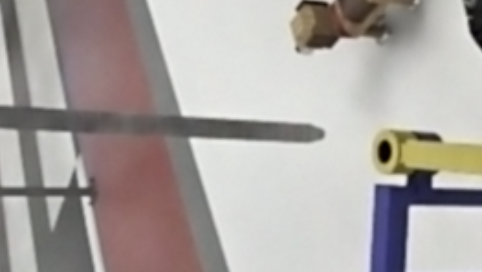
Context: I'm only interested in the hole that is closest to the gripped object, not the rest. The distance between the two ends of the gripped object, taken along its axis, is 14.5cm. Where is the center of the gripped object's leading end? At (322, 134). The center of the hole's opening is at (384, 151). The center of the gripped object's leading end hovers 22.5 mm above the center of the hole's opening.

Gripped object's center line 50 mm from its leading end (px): (171, 126)
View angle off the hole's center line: 54 deg
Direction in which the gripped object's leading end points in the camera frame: [0.90, 0.05, 0.43]
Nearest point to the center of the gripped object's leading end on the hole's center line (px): (320, 149)
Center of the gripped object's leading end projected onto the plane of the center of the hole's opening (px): (385, 137)
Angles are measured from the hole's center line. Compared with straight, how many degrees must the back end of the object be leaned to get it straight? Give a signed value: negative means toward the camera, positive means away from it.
+4°
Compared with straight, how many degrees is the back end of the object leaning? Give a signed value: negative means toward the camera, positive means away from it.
-4°
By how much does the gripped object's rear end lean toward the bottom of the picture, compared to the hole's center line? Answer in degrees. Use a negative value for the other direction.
0
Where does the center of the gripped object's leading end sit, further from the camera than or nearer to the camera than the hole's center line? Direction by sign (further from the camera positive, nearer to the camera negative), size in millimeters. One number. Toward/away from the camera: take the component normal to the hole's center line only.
-0.2
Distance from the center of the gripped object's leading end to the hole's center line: 4.5 mm
